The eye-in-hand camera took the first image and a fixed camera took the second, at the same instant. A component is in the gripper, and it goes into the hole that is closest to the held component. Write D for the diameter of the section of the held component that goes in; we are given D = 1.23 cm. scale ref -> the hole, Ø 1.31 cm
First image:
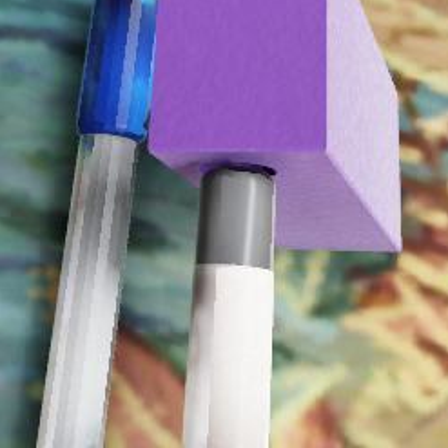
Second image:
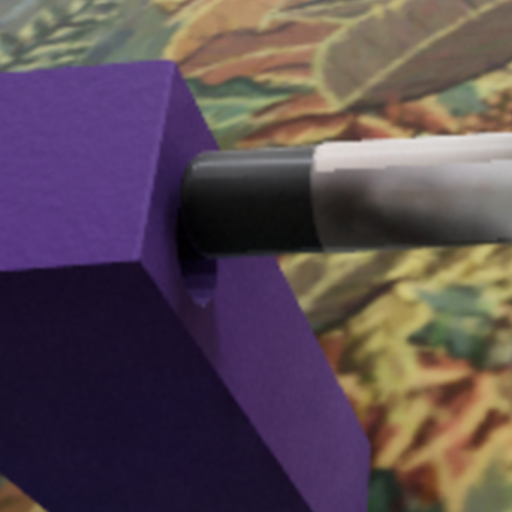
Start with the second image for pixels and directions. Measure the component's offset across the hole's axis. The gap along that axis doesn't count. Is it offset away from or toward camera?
Toward
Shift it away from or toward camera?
Away
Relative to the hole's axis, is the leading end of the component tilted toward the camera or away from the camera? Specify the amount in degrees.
0 degrees
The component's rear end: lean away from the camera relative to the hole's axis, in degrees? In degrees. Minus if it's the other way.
0
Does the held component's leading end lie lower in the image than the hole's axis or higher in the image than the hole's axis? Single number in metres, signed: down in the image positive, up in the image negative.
-0.0048
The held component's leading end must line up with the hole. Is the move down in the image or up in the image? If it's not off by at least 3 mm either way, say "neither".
Down
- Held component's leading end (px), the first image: [238, 171]
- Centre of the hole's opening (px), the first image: [236, 170]
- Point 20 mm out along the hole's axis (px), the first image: [231, 298]
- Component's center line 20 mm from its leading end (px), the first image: [231, 303]
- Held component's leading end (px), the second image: [193, 206]
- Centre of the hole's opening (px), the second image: [197, 249]
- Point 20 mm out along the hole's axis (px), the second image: [368, 235]
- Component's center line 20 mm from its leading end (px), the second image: [369, 196]
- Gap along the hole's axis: 0.0013 m
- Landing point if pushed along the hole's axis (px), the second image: [182, 207]
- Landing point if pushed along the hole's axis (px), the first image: [238, 163]
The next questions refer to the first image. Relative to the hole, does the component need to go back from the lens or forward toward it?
Back from the lens, 5.9 mm.
